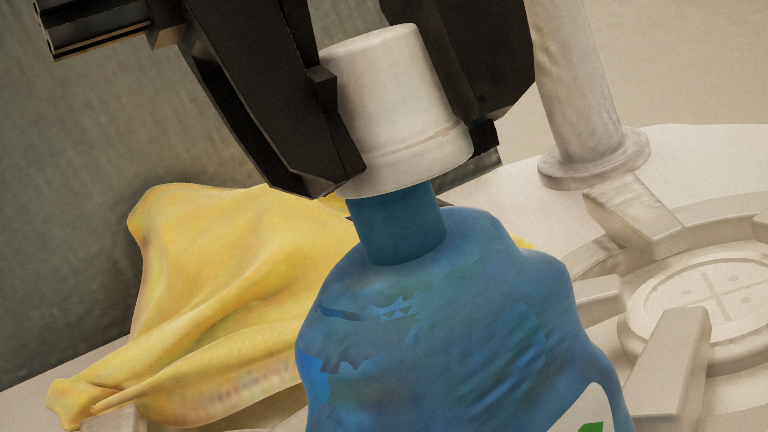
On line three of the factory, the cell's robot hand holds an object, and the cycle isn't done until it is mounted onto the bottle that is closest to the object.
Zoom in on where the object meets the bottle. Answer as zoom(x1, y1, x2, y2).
zoom(250, 20, 520, 290)
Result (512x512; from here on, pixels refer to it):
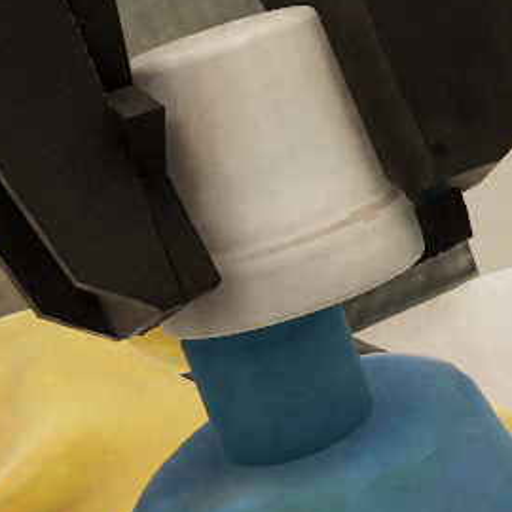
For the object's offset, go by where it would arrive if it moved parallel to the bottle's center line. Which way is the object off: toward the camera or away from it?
Toward the camera, 7.6 mm.
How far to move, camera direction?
7.6 mm away from the camera.
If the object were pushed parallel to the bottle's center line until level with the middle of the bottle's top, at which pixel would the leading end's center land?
[306, 325]
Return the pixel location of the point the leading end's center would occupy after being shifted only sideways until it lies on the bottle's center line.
[244, 278]
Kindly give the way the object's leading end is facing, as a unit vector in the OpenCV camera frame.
[0.31, 0.93, 0.21]
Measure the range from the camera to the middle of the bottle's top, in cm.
25.2 cm
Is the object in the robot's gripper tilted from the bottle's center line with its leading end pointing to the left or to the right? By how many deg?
1 deg left
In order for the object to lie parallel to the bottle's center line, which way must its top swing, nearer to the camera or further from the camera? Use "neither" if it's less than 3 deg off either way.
Nearer
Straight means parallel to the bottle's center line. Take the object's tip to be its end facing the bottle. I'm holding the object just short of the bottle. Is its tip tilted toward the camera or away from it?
Toward the camera.
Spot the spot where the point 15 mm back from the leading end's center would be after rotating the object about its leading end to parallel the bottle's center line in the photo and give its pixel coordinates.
[241, 141]
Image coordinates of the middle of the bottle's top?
[256, 311]
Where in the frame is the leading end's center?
[294, 291]
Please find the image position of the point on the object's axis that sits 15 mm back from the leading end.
[243, 133]
